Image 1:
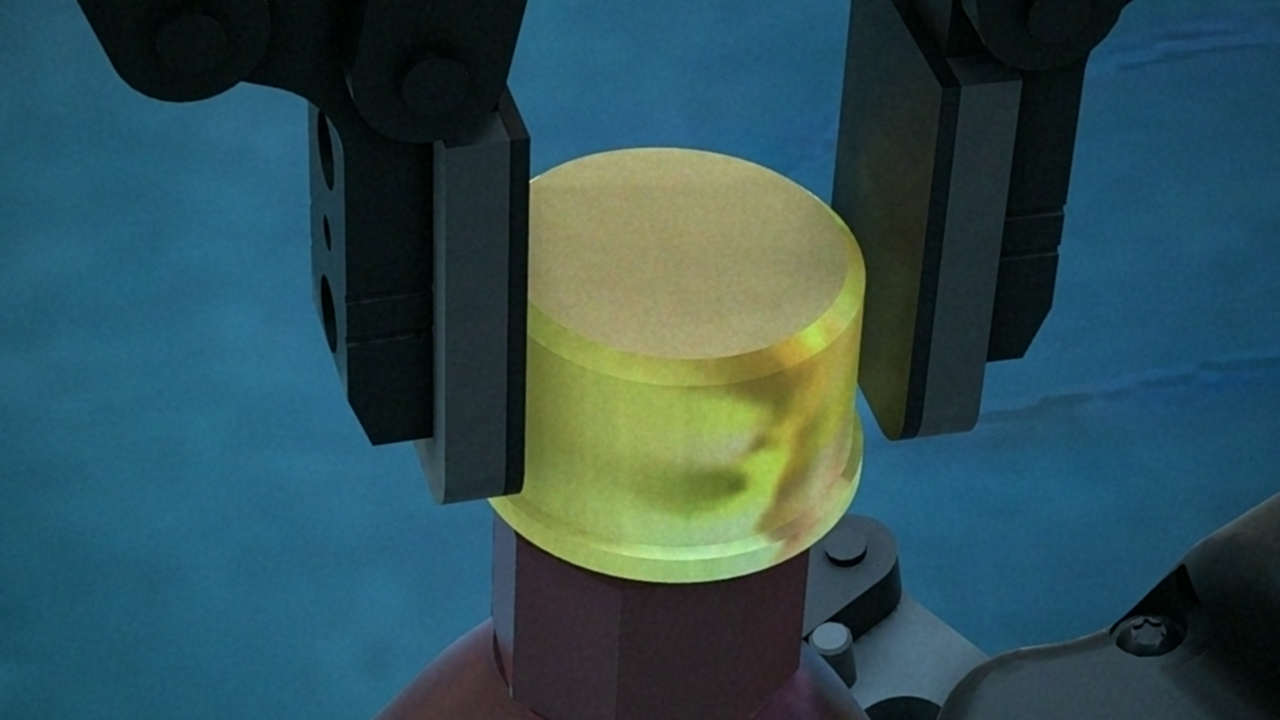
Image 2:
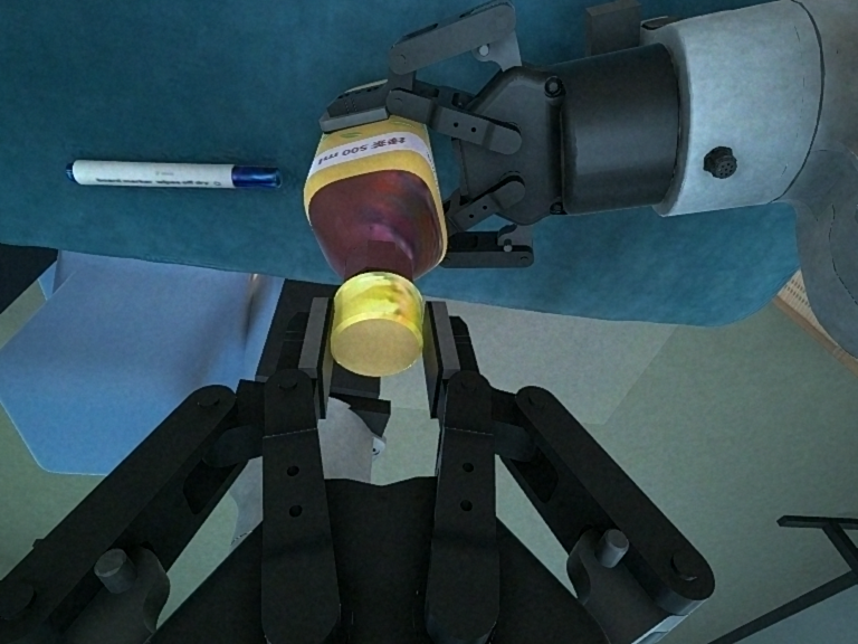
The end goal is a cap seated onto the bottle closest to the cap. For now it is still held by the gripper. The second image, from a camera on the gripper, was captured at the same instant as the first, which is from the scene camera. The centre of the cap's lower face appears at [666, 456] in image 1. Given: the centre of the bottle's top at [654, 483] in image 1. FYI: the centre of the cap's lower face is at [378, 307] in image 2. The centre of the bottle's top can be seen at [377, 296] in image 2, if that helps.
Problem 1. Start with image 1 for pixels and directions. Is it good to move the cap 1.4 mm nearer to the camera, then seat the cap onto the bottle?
Not yet. That move goes the wrong way. Move the cap 1.4 mm further from the camera. Then guide it straight on.
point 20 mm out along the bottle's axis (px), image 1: [663, 302]
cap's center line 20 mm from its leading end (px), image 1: [679, 273]
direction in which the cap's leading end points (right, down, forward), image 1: [-0.05, 0.76, 0.64]
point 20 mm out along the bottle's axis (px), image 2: [376, 331]
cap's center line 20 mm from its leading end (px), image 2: [378, 343]
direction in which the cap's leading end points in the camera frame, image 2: [-0.08, -0.65, 0.75]
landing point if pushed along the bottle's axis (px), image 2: [378, 299]
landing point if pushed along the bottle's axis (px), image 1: [664, 494]
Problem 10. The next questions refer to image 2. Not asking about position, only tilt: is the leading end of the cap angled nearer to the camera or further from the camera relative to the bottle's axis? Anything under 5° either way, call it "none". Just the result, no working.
none
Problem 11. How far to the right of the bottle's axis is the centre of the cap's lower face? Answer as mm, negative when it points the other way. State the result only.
0.4
